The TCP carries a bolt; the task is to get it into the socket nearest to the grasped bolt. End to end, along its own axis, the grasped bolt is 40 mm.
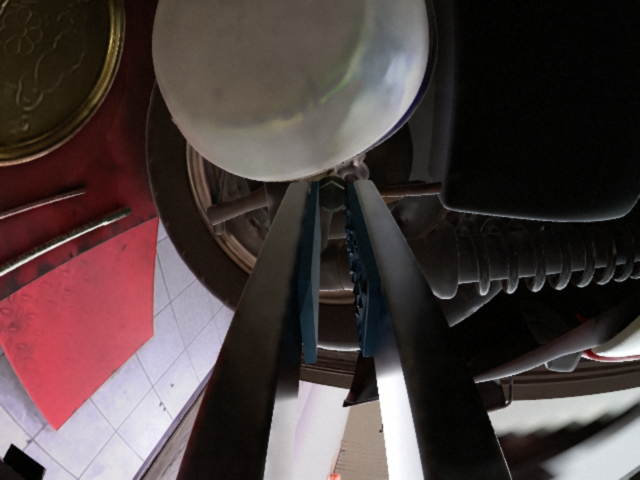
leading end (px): (334, 180)
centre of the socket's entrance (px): (349, 179)
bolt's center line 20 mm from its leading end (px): (333, 187)
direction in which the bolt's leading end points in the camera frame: [0.07, -0.33, 0.94]
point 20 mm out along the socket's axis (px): (342, 187)
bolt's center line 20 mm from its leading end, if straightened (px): (323, 189)
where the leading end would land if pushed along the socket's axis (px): (342, 173)

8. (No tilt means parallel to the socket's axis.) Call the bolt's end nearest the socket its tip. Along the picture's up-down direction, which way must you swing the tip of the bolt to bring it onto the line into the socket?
Upward

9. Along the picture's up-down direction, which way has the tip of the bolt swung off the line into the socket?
Downward

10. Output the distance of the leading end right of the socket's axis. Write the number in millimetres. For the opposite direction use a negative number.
-3

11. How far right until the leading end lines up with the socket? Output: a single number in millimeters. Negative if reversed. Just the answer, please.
3

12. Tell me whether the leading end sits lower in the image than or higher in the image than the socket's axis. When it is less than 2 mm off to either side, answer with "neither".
higher

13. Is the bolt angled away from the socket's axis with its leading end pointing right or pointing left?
left
